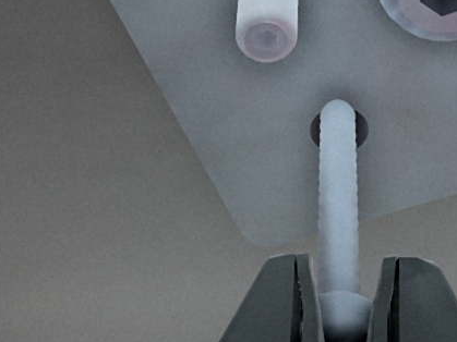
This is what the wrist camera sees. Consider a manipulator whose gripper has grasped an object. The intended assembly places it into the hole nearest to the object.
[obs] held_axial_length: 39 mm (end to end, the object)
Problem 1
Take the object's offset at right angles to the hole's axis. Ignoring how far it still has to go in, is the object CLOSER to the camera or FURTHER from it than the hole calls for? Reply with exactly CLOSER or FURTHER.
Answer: CLOSER
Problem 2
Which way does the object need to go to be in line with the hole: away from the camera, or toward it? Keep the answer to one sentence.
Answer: It needs to go away from the camera.
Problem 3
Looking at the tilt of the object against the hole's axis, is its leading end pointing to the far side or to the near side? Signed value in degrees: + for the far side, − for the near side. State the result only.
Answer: 10
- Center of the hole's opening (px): (339, 130)
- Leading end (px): (337, 112)
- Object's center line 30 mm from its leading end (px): (338, 296)
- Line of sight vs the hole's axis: 39°
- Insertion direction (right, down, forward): [-0.04, -0.50, 0.86]
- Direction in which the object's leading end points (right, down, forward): [-0.03, -0.35, 0.94]
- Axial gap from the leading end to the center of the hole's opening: 0.0015 m
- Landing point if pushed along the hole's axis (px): (337, 103)
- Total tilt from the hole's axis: 10°
